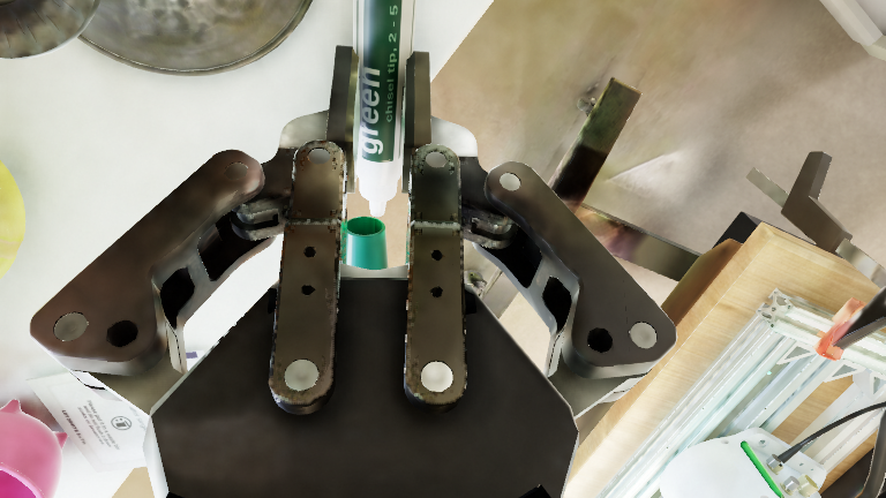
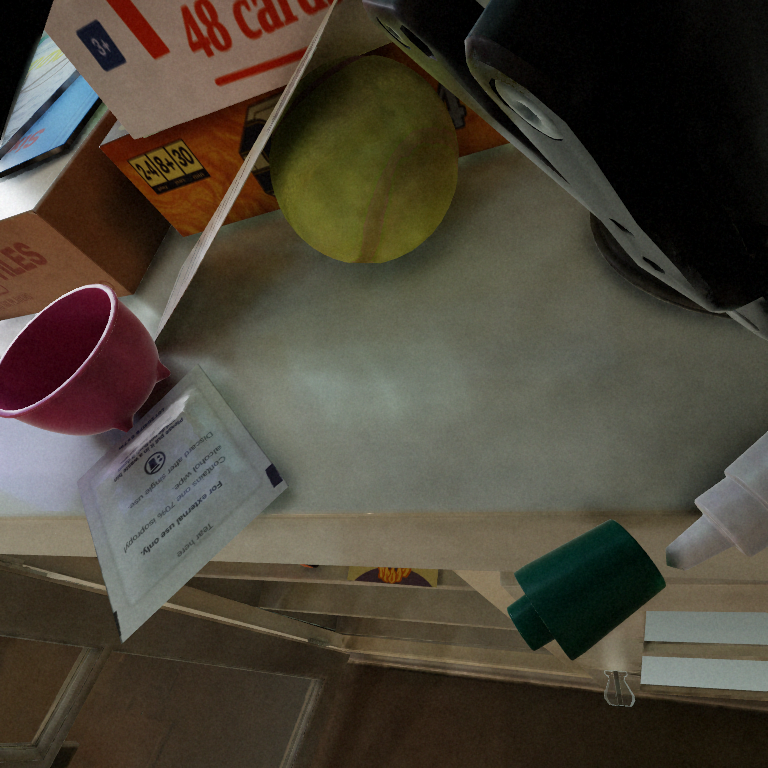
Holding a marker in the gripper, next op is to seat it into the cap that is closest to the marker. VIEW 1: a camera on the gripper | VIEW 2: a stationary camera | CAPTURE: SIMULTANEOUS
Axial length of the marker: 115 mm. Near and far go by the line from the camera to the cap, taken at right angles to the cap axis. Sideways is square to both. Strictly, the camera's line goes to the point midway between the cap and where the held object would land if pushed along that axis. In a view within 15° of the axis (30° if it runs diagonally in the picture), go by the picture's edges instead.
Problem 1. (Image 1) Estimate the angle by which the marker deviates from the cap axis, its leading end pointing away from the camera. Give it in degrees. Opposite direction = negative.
13

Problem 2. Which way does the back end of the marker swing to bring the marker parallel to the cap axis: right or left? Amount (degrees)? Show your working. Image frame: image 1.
Leading end at (377,216)
50 mm back along its center line: (381,95)
If it were straight, that would be at (379,79)
The difference has a component of 1.9 px right
At about 3.22 px/mm, that's 1.9 / 3.22 = 0.6 mm
Its back end leans asin(0.6 / 50) = 1° that way, so its leading end points left
Answer: 1° left

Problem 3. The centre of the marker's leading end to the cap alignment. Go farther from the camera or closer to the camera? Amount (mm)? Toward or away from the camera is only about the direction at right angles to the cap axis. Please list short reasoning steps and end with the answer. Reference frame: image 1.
Image 1: leading end at (377,216), cap at (364,225)
Image 2: leading end at (666,565), cap at (637,551)
Let g be the gap along the axis, d the offset away from image 1's camera, and s the offset to the right in image 1
s ≈ 4.5 mm
In image 1 it looks 3.4 mm out along the axis: 0.87 g + 0.5 d - 0.01 s = 3.4
In image 2 it looks 2.7 mm out along the axis: 0.99 g - 0.16 d + 0.03 s = 2.7
Solving: g = 2.9 mm, d = 1.9 mm
Answer: 1.9 mm closer
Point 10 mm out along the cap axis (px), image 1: (364,201)
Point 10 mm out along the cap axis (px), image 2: (679,523)
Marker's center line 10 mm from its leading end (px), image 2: (710,535)
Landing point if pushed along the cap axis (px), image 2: (654,573)
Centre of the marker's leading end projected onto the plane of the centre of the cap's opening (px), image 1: (377,223)
